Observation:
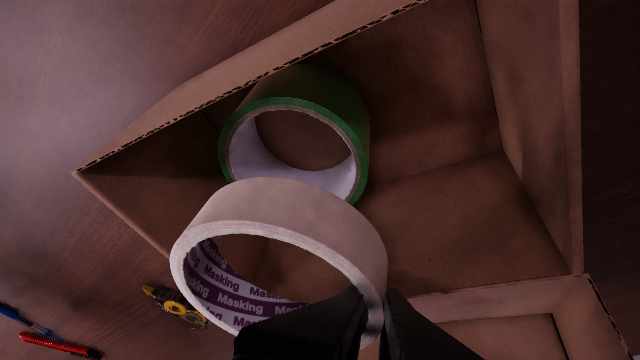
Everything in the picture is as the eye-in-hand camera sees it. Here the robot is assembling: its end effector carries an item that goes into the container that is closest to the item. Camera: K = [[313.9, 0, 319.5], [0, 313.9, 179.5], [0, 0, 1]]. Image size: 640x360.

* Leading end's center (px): (290, 254)
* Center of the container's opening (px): (320, 221)
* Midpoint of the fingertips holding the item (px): (374, 299)
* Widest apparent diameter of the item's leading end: 194 px
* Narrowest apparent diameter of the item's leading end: 122 px
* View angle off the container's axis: 47°
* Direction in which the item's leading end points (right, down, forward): [0.22, -0.59, 0.78]
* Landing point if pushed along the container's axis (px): (292, 246)
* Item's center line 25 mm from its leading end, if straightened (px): (277, 302)
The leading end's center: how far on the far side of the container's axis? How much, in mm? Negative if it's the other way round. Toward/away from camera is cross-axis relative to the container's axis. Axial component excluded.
22
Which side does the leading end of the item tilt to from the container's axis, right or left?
Right
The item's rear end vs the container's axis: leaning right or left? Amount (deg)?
Left, 5°
